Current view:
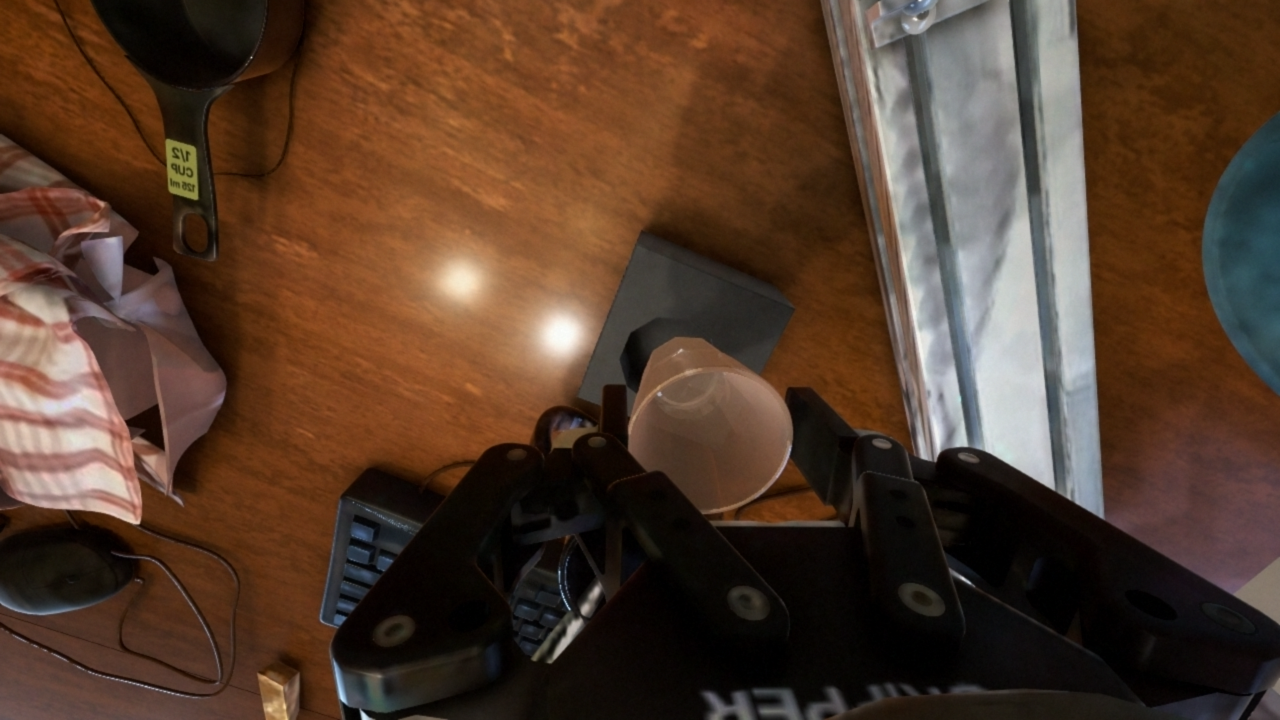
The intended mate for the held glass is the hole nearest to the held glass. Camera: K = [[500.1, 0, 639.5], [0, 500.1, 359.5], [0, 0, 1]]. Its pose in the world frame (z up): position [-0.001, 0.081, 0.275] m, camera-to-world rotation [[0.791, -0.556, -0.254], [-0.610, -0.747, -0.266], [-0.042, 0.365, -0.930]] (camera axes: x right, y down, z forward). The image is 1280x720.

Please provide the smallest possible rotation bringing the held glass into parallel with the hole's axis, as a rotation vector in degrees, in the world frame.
[-3, -5, 0]
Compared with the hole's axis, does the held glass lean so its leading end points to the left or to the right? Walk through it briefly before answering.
Leading end at [684, 374]
50 mm back along its center line: [704, 430]
If it were straight, that would be at [690, 432]
The difference has a component of 14.5 px to the right
At about 2.99 px/mm, that's 14.5 / 2.99 = 4.8 mm
Its tail end leans asin(4.8 / 50) = 6° that way, so its leading end points to the left
So: left
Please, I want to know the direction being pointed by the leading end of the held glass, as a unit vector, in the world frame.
[-0.09, 0.04, -1.00]
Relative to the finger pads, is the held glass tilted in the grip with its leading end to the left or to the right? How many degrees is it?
0°
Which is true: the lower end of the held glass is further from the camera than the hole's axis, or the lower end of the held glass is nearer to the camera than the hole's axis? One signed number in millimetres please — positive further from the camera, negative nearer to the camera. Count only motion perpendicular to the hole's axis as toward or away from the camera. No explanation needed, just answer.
-5.8
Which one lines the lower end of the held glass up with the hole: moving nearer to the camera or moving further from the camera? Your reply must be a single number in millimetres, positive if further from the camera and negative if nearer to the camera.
5.8
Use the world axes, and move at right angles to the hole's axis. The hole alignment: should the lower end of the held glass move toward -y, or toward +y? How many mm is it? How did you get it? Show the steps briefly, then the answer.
Move to the right ≈ -6.9 mm, along [0.84, -0.54, 0.00]
Move further from the camera ≈ 5.8 mm, along [-0.54, -0.84, 0.00]
y: -6.9 × -0.54 + 5.8 × -0.84 = -1.1 mm
So: -y, 1.1 mm
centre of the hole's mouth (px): [668, 363]
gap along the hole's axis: 28.7 mm
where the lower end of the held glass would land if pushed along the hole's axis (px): [682, 351]
